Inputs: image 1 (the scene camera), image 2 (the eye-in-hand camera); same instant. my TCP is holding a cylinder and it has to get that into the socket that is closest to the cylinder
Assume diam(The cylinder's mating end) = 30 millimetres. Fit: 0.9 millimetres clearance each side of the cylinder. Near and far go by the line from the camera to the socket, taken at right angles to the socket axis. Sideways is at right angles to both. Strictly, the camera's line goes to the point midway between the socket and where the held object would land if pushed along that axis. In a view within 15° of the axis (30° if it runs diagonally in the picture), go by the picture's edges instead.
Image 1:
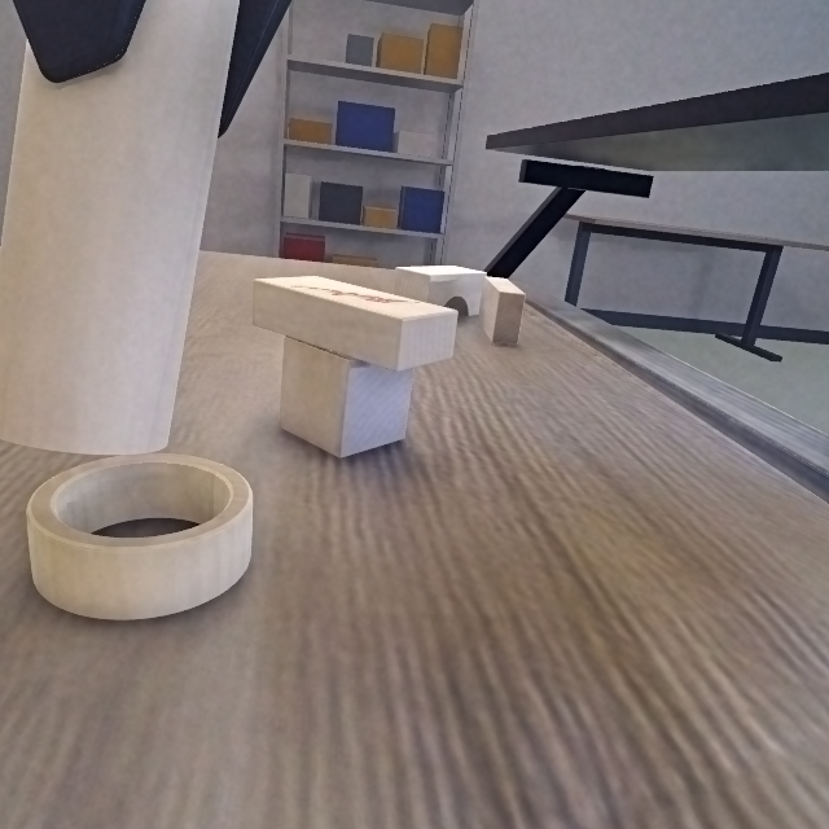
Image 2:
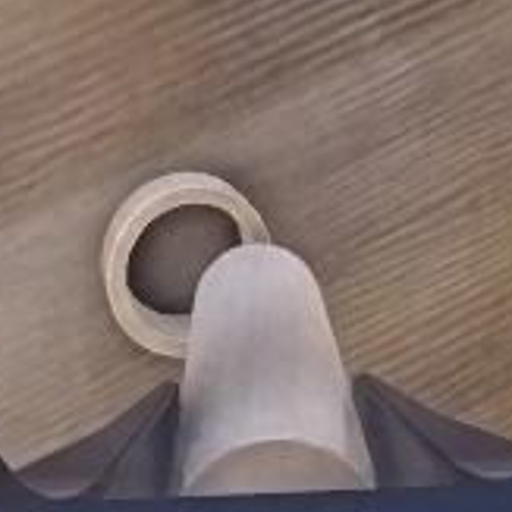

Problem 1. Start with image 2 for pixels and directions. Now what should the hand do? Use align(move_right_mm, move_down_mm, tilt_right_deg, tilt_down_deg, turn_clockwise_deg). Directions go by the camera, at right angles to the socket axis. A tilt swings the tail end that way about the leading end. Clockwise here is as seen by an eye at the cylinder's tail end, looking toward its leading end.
align(-12.4, -4.6, 14, 2, 0)
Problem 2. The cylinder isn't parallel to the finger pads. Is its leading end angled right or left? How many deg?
0°
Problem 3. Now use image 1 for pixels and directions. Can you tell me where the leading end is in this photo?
(78, 433)
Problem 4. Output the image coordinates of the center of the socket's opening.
(146, 492)
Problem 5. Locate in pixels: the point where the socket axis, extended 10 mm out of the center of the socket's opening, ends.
(145, 447)
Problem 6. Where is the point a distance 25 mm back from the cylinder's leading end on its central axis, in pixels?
(98, 293)
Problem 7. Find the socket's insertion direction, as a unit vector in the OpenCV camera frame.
[-0.11, 0.94, 0.33]
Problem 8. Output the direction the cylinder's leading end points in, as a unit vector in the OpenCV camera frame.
[-0.20, 0.97, 0.11]
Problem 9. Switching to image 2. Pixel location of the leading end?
(258, 309)
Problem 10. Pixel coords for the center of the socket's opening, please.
(192, 270)
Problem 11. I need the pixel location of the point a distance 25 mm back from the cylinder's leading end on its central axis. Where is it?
(261, 352)
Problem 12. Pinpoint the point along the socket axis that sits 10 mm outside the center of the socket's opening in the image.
(200, 284)
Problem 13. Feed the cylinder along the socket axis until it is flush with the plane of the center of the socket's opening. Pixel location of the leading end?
(241, 285)
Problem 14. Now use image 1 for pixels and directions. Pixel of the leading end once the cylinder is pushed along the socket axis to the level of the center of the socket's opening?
(83, 515)
